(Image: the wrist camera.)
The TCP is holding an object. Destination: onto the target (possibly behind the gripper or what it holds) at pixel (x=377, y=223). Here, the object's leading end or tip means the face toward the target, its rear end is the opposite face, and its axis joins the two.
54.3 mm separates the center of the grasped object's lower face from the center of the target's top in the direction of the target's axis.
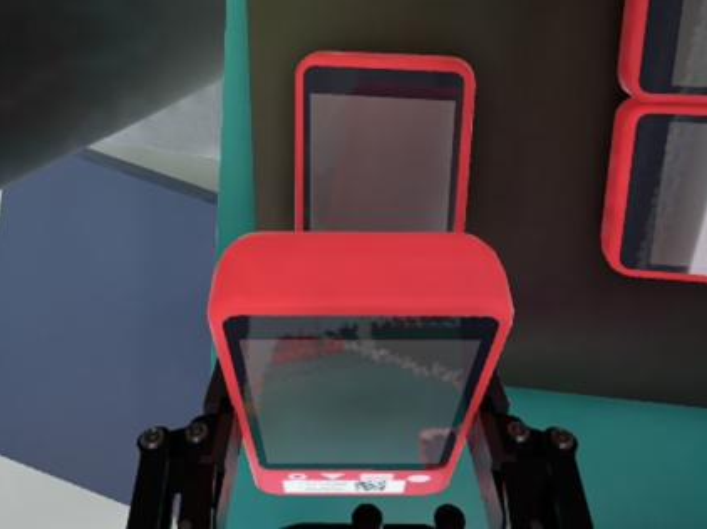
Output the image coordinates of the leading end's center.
[354, 349]
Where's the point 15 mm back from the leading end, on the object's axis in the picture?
[355, 402]
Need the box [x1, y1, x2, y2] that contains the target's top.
[294, 55, 476, 376]
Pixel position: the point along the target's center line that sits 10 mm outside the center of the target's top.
[374, 235]
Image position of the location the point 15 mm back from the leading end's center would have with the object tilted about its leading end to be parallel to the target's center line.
[345, 383]
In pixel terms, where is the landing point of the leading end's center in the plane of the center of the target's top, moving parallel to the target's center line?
[376, 261]
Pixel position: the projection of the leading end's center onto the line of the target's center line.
[354, 302]
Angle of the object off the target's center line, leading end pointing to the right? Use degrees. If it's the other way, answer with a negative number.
-15
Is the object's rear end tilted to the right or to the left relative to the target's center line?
right
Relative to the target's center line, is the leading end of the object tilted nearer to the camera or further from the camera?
nearer
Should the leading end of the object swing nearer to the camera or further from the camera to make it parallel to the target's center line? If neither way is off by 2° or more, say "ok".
further
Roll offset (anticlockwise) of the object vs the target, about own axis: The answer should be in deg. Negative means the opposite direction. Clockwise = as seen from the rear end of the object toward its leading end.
-2
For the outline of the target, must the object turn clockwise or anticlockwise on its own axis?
anticlockwise
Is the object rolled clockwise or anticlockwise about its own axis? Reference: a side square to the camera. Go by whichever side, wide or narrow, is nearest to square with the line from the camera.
clockwise
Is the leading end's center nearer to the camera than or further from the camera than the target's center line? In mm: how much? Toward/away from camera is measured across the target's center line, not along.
15 mm further
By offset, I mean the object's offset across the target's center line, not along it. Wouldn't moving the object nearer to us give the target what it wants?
Yes
